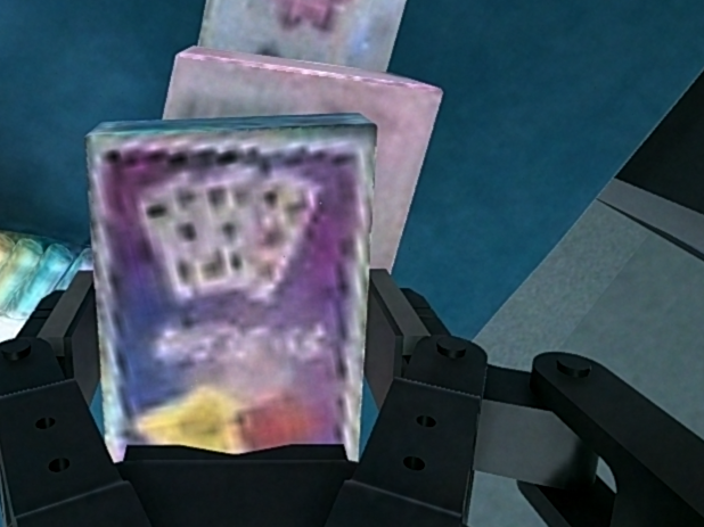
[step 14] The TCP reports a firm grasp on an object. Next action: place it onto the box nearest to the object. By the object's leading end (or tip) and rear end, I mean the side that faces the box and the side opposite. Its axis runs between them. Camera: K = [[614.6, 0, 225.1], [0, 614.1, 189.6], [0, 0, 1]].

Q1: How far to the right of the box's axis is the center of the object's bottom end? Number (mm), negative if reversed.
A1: -8

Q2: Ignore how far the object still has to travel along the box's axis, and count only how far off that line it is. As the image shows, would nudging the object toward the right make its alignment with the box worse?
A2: No

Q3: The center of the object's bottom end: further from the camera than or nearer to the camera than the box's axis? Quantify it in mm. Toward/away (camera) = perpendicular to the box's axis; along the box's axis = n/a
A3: further, 10 mm

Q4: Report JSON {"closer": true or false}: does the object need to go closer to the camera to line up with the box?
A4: {"closer": true}

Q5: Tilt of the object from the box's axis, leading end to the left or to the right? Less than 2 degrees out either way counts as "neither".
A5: neither

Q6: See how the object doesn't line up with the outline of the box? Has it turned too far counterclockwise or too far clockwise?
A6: counterclockwise

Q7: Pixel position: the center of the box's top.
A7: (261, 257)

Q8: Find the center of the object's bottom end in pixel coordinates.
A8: (230, 297)

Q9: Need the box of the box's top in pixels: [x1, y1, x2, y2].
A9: [102, 33, 446, 444]

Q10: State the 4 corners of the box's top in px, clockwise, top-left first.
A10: (163, 33), (446, 91), (343, 444), (102, 400)

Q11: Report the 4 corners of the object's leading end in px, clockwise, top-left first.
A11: (99, 114), (361, 113), (343, 455), (118, 455)

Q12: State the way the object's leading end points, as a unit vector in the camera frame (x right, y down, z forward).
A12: [0.00, -0.25, 0.97]

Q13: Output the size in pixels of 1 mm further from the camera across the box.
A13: 3.6

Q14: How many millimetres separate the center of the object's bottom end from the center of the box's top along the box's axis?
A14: 3 mm

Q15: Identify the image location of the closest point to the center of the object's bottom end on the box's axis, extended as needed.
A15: (261, 261)

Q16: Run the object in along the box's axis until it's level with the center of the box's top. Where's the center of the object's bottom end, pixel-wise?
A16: (230, 292)
